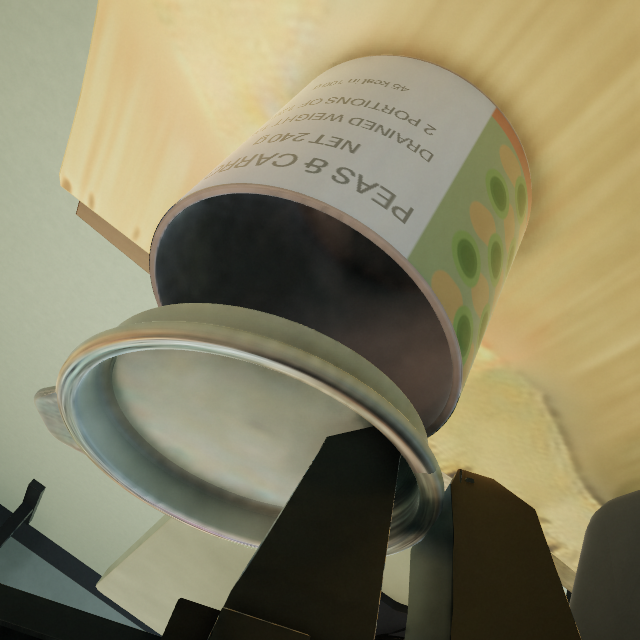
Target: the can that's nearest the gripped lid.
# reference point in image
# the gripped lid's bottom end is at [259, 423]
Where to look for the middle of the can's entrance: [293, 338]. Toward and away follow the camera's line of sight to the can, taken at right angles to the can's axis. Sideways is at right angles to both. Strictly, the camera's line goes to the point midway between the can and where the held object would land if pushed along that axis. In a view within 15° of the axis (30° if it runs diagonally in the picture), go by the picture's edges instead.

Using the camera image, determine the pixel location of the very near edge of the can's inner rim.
[361, 233]

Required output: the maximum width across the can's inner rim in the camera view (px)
329 px

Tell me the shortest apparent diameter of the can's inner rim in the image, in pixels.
207 px

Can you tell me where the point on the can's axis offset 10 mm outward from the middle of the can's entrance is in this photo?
[266, 375]

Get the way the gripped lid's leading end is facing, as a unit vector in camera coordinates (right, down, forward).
[0.25, -0.71, 0.66]

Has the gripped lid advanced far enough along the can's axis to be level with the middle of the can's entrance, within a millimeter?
No

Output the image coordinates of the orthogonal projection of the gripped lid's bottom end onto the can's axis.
[251, 398]

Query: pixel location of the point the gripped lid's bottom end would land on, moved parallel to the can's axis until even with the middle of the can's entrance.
[299, 362]

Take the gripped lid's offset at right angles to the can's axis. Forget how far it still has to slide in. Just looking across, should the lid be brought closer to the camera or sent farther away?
closer

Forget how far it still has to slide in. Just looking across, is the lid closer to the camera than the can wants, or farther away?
farther away

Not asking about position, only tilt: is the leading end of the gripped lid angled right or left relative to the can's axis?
Left

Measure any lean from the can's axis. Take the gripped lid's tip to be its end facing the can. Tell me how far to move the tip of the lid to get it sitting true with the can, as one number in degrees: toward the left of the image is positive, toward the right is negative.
-11°
